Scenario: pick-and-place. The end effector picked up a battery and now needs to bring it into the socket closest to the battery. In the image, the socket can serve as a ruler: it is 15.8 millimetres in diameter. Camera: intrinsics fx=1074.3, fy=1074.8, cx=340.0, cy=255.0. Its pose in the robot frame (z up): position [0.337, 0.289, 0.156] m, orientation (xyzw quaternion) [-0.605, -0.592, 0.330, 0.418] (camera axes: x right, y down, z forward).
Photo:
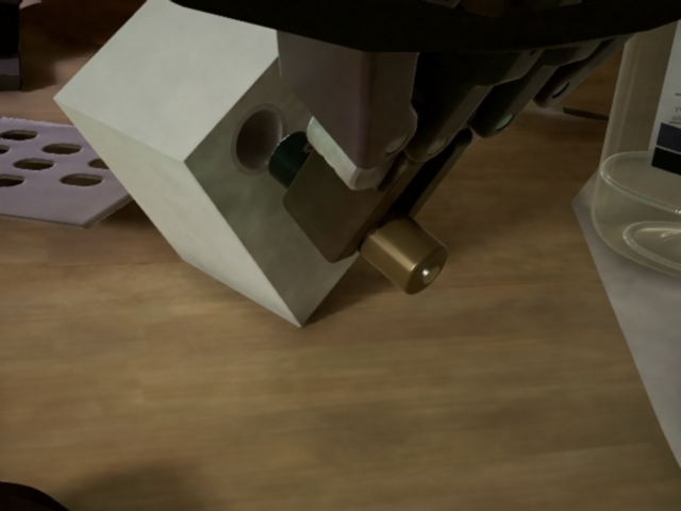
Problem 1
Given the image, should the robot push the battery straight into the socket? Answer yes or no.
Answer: No. Tilt the battery's rear end 14° toward the top of the picture and 9° nearer to the camera, pivoting on its leading end. Then push it straight in.
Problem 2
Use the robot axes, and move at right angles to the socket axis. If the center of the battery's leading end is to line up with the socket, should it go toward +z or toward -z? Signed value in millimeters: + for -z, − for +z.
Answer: -0.2
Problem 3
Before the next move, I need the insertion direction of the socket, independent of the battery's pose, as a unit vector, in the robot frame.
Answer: [-0.75, -0.66, 0.00]
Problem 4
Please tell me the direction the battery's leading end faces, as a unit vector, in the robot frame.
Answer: [-0.70, -0.65, 0.29]
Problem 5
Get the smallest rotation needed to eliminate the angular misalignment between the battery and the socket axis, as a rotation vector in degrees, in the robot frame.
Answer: [11, -12, -2]
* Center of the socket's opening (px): [259, 140]
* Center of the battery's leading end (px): [287, 152]
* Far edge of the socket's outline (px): [278, 148]
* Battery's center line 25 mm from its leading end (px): [356, 210]
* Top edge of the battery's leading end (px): [303, 129]
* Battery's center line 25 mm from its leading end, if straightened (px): [360, 185]
